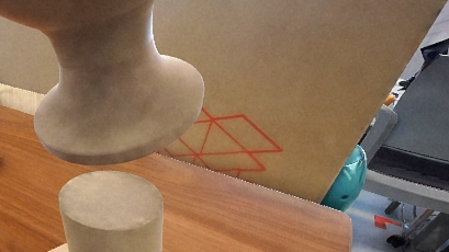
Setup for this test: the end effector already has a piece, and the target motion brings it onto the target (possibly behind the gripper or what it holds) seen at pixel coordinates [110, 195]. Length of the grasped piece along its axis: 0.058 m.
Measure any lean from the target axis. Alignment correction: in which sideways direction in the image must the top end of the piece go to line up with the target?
Right
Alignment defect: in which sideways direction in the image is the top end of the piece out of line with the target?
Left
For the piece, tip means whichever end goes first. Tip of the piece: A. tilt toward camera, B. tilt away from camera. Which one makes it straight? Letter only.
A
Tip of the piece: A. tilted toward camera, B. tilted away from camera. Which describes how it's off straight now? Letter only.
B
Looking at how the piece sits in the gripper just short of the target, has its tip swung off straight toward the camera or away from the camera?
Its tip has swung 13° away from the camera.
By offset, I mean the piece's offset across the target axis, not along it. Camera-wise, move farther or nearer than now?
Nearer
